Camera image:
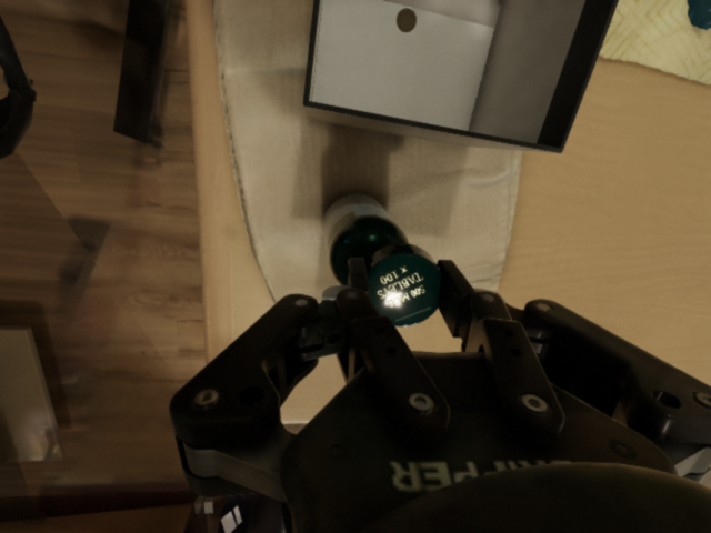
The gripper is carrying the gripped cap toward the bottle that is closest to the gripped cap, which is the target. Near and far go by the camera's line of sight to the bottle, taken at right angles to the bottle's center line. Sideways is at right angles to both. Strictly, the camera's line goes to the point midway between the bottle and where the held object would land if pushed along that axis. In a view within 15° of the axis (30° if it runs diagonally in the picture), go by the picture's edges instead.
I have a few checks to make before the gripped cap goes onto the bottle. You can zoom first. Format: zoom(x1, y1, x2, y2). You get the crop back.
zoom(290, 200, 480, 390)
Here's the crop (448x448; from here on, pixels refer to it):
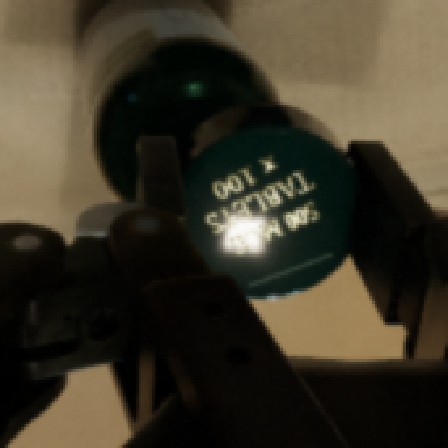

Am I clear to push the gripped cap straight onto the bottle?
No. Tilt the gripped cap's rear end 7.0 degrees right, pivoting on its leading end. Move the gripped cap 9 mm left and 5 mm toward the camera. Then guide it straight on.

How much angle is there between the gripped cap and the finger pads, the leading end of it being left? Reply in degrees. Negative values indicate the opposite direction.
-2.0
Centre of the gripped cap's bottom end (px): (258, 188)
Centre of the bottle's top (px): (207, 176)
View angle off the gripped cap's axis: 27.1 degrees
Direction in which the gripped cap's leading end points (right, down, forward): [0.00, -0.40, 0.91]
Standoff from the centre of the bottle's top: 8 mm
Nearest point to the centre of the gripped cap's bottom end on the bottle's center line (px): (214, 190)
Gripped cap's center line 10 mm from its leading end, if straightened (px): (270, 208)
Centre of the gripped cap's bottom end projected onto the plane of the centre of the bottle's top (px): (250, 174)
